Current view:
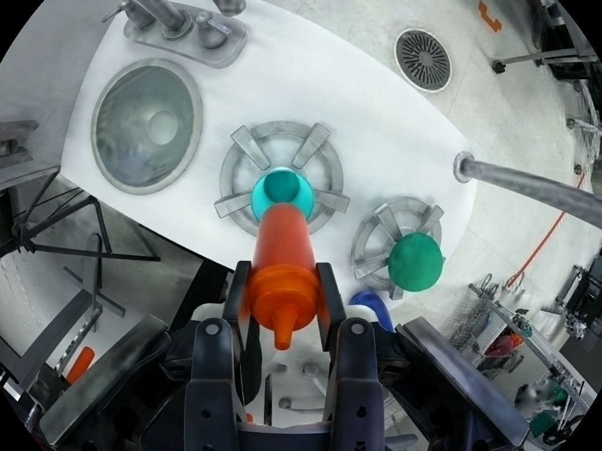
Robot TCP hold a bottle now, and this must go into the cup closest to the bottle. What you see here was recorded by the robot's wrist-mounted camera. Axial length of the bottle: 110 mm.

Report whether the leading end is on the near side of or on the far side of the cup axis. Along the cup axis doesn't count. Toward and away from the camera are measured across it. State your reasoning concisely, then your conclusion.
Leading end at [283, 224], cup at [282, 201]
Gap along the axis ≈ 2.2 mm
Pushed straight in, it lands at [283, 223]
Its miss has a component of 21.4 px to the far side
Scale that way ≈ 1.26 px/mm
Offset = 21.4 / 1.26 = 17.0 mm
Answer: far side
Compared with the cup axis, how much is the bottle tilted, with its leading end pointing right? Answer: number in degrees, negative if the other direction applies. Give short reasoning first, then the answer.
Leading end at [283, 224]
50 mm back along its center line: [285, 254]
If it were straight, that would be at [285, 254]
The difference has a component of 0.8 px right
At about 1.78 px/mm, that's 0.8 / 1.78 = 0.4 mm
Its tail end leans asin(0.4 / 50) = 0° that way
Answer: 0
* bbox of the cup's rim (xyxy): [252, 171, 312, 230]
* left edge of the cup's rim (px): [251, 203]
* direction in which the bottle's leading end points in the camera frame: [-0.10, -0.35, 0.93]
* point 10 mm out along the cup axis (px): [282, 205]
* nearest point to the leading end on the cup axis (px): [282, 202]
